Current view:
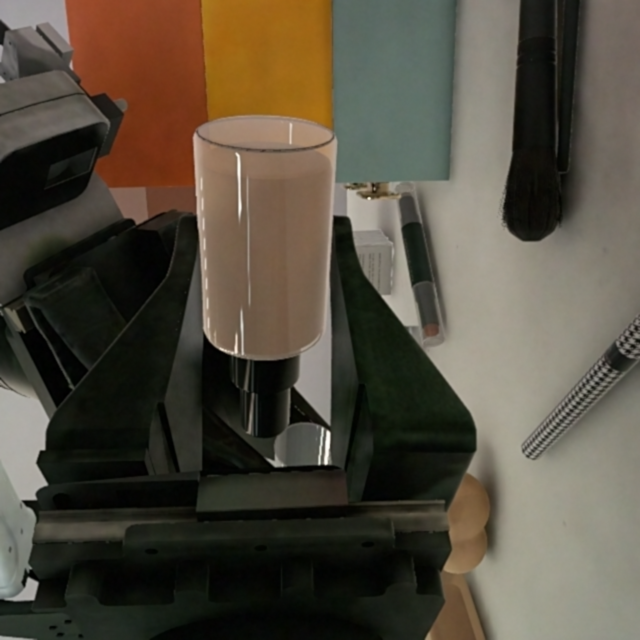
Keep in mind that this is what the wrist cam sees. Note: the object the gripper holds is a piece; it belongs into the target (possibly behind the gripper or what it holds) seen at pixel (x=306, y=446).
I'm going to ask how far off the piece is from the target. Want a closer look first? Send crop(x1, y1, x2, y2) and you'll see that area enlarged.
crop(140, 290, 400, 550)
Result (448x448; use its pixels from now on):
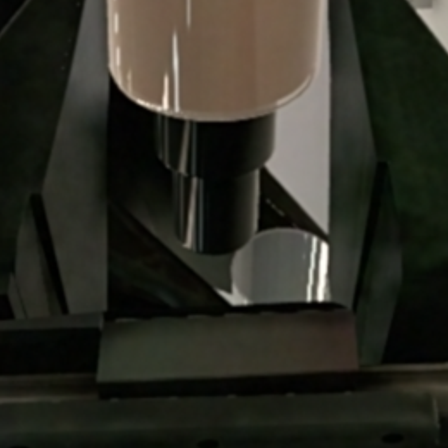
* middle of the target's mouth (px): (286, 270)
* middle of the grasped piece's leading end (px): (215, 231)
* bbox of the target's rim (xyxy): [233, 230, 338, 312]
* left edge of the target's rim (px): (233, 266)
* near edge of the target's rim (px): (285, 313)
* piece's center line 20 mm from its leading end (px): (215, 147)
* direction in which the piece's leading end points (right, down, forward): [-0.05, 0.86, 0.50]
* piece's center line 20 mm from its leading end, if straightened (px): (217, 159)
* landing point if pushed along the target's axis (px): (213, 272)
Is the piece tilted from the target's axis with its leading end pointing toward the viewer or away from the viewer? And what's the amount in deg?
toward, 9°
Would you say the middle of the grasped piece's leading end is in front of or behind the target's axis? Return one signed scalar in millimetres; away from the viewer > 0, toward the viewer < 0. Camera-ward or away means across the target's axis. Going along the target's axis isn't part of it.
-2
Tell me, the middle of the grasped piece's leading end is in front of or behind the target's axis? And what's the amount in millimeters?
in front, 2 mm
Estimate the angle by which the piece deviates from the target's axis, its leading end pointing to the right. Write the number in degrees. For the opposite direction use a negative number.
2
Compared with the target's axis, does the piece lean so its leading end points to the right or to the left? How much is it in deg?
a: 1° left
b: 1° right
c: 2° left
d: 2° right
d
